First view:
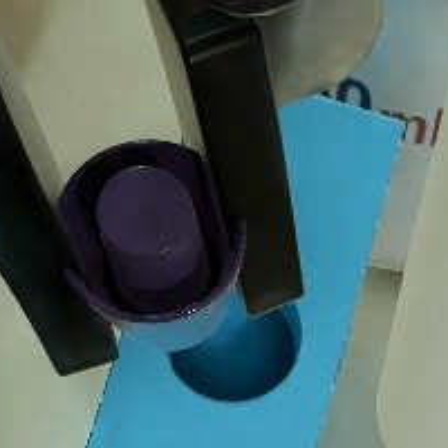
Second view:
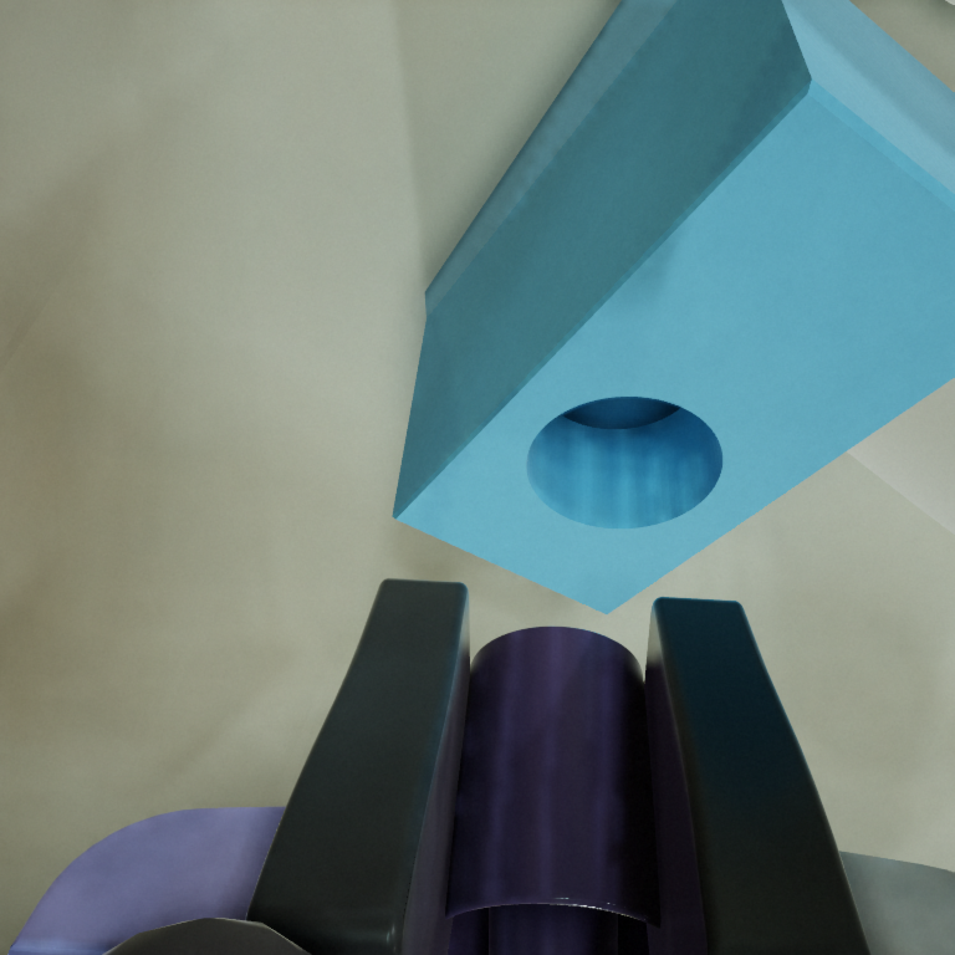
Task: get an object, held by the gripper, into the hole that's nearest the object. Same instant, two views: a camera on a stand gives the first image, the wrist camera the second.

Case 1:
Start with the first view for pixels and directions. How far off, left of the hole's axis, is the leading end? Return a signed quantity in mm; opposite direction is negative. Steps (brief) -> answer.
Leading end at (168, 290), hole at (232, 332)
Gap along the axis ≈ 27.7 mm
Pushed straight in, it lands at (182, 332)
Its miss has a component of 50.0 px left
Scale that way ≈ 6.55 px/mm
Offset = 50.0 / 6.55 = 7.6 mm
So: 7.6
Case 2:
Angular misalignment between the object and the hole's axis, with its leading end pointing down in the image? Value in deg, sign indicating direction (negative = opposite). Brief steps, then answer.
Leading end at (168, 290)
20 mm back along its center line: (153, 238)
If it were straight, that would be at (153, 244)
The difference has a component of 5.4 px up in the image
At about 9.6 px/mm, that's 5.4 / 9.6 = 0.6 mm
Its back end leans asin(0.6 / 20) = 2° that way, so its leading end points down in the image
So: 2
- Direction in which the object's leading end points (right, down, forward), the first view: [-0.10, 0.14, 0.98]
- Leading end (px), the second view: (555, 673)
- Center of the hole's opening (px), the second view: (623, 467)
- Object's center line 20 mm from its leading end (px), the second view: (553, 905)
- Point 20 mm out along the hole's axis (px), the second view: (630, 619)
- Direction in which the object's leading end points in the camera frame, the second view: [0.07, -0.72, 0.69]
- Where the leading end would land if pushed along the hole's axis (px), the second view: (558, 450)
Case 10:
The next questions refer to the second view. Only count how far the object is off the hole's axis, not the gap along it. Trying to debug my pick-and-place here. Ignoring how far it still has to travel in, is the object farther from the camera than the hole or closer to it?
Closer
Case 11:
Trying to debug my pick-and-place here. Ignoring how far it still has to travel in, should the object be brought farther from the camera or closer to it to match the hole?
Farther
